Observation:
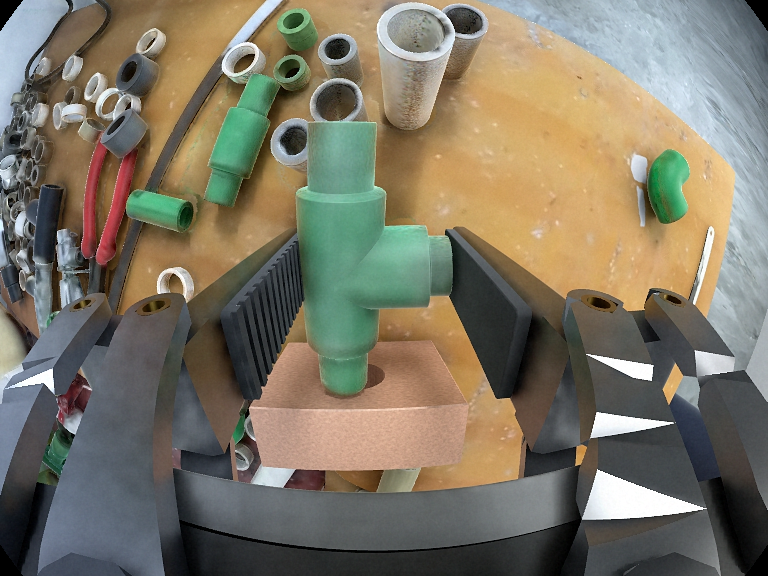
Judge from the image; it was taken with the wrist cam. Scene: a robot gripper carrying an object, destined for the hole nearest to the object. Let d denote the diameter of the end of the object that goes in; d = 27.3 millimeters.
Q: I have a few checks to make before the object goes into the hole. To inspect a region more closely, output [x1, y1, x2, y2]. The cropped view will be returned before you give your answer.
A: [110, 130, 480, 500]
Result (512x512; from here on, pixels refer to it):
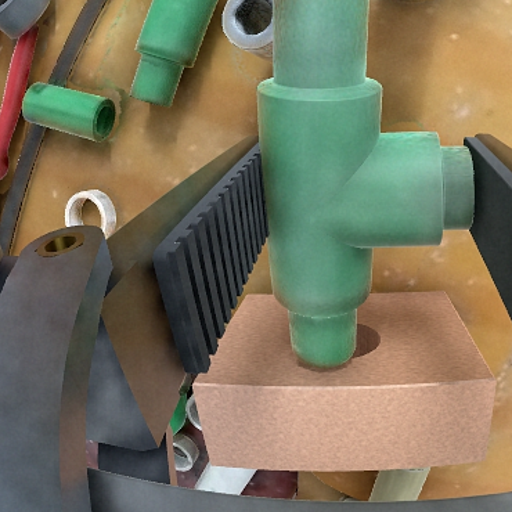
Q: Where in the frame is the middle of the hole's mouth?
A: (337, 339)
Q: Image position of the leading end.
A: (323, 345)
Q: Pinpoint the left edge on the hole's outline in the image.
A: (294, 340)
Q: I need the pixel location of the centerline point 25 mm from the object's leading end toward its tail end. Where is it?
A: (320, 282)
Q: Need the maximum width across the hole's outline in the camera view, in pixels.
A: 86
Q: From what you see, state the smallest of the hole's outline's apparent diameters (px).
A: 38
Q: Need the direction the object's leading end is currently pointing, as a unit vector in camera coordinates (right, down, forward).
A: [-0.04, 0.86, 0.50]
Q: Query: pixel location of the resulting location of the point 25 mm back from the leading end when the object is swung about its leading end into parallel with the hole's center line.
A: (320, 268)
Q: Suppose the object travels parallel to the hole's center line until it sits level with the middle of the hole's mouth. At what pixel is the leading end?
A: (324, 360)
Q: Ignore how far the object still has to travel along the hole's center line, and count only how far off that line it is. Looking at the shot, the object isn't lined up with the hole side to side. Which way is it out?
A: Left
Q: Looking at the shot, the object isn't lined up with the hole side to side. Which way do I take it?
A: Right
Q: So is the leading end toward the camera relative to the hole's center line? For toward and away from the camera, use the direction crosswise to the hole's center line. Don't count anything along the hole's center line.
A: yes
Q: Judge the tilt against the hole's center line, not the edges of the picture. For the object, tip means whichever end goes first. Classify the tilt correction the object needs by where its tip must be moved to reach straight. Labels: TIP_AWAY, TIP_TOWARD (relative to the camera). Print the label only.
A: TIP_TOWARD
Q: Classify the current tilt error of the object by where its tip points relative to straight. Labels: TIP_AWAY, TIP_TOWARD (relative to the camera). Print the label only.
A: TIP_AWAY
